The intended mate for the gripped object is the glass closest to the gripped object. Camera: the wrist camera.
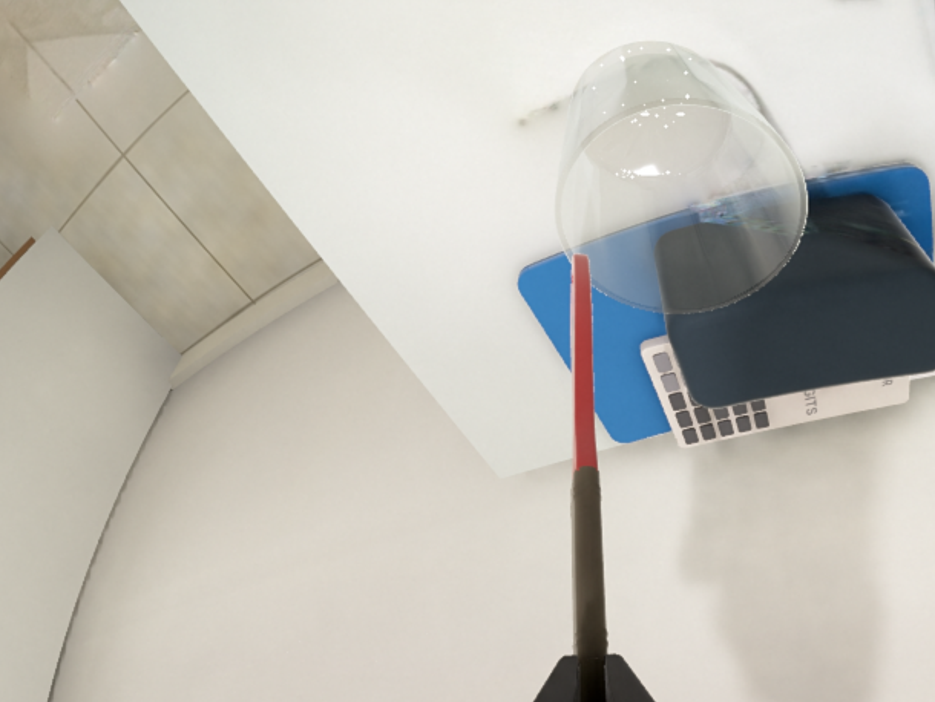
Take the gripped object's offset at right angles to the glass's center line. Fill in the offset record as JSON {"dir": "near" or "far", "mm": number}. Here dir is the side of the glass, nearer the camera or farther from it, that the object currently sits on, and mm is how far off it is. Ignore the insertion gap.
{"dir": "far", "mm": 11}
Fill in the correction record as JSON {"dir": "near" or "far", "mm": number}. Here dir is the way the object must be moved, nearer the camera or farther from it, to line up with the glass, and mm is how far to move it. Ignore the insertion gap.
{"dir": "near", "mm": 11}
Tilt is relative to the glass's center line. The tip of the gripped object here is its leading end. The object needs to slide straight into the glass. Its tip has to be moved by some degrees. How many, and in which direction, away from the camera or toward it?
2.4 degrees, away from the camera.
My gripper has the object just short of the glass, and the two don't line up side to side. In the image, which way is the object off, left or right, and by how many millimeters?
Left, 35 mm
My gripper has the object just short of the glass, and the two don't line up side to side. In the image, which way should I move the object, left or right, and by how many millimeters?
Right, 35 mm
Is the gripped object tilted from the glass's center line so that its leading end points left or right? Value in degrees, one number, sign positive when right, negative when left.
-0.5
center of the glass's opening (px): (683, 216)
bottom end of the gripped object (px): (579, 256)
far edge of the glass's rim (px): (688, 310)
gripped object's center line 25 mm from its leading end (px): (580, 298)
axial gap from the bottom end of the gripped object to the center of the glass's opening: 1 mm
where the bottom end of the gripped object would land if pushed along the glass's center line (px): (579, 255)
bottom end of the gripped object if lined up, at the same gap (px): (684, 217)
